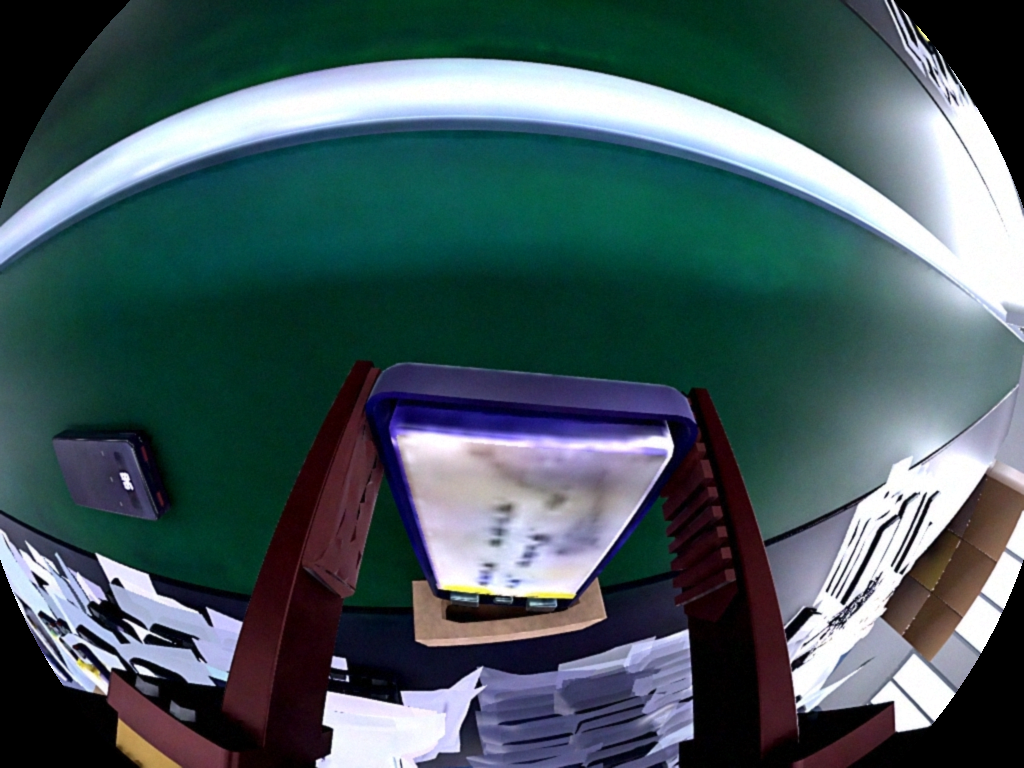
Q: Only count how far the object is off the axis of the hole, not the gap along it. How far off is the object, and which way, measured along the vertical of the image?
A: 3 mm toward the top
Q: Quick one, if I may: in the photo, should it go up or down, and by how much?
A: Down, 3 mm
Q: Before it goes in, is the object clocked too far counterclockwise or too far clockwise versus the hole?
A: clockwise
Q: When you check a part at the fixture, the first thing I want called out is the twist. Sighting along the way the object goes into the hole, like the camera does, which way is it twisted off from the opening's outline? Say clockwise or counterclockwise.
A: clockwise
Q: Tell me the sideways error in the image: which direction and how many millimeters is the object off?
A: Left, 4 mm
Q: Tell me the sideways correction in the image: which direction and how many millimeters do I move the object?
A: Right, 4 mm
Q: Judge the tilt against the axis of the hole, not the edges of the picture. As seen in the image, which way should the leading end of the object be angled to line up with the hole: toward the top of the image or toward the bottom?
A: top
